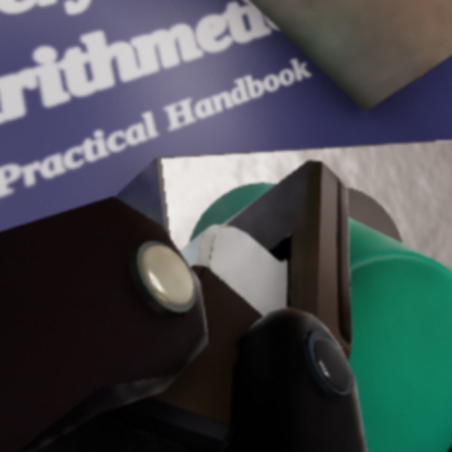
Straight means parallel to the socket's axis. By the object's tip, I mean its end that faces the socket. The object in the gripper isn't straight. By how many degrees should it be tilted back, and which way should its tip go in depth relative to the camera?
14°, tip toward the camera

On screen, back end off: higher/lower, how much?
Lower, 19°

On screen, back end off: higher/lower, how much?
Lower, 19°

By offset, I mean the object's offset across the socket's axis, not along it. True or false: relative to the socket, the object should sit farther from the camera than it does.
True

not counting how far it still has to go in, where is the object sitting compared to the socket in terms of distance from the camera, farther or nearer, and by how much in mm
nearer, 24.9 mm

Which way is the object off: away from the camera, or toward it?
toward
